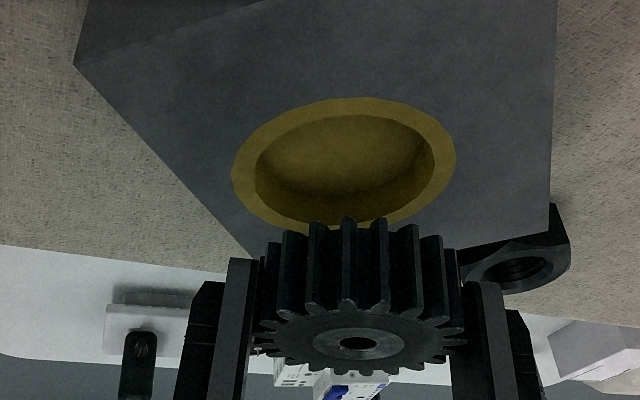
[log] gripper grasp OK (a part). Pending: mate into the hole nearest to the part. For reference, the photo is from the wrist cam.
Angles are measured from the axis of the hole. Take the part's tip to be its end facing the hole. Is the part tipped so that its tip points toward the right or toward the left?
Its tip points toward the right.
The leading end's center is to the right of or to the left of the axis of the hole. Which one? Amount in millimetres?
right, 0.9 mm
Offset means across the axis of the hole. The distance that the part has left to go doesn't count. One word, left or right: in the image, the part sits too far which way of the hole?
right
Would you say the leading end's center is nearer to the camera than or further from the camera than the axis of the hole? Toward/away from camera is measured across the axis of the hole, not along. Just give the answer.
further
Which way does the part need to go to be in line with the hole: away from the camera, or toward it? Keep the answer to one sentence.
It needs to go toward the camera.
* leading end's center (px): (358, 268)
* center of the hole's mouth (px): (343, 177)
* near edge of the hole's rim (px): (336, 115)
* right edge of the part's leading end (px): (458, 266)
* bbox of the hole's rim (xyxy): [252, 114, 435, 225]
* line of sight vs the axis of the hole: 54 deg
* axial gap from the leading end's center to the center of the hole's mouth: 27.6 mm
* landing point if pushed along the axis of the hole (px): (347, 181)
